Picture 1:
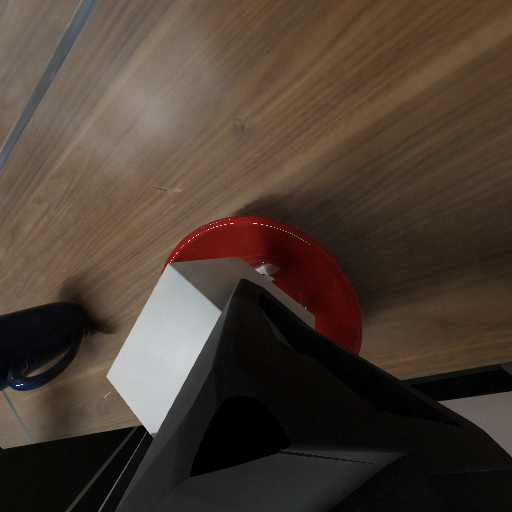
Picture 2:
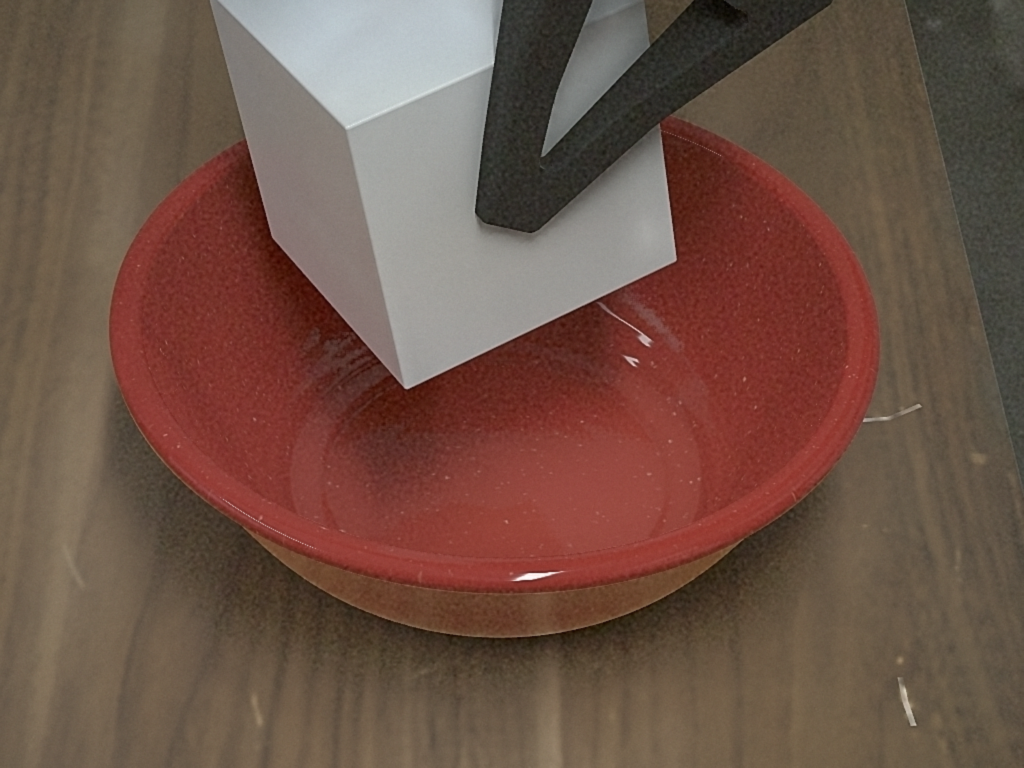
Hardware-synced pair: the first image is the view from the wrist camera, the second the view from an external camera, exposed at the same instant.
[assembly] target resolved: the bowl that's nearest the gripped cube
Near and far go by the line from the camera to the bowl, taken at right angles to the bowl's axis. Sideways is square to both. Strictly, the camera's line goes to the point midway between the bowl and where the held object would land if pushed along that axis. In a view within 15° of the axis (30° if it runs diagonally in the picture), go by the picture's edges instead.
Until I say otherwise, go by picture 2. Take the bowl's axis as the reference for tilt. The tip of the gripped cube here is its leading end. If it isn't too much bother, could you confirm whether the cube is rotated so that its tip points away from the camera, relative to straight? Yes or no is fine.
No

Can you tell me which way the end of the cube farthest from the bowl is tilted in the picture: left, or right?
Left

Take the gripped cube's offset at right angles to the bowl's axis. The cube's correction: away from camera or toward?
Toward the camera.
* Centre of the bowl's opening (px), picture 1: (244, 325)
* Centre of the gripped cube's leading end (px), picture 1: (248, 319)
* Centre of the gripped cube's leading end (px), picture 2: (469, 249)
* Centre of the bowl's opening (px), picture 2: (496, 303)
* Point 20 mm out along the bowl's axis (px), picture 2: (496, 231)
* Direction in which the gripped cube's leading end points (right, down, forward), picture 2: [0.14, 0.75, 0.65]
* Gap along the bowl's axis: 6.9 mm
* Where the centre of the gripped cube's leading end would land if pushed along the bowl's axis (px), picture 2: (469, 274)
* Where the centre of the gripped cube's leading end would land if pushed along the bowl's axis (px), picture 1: (251, 314)
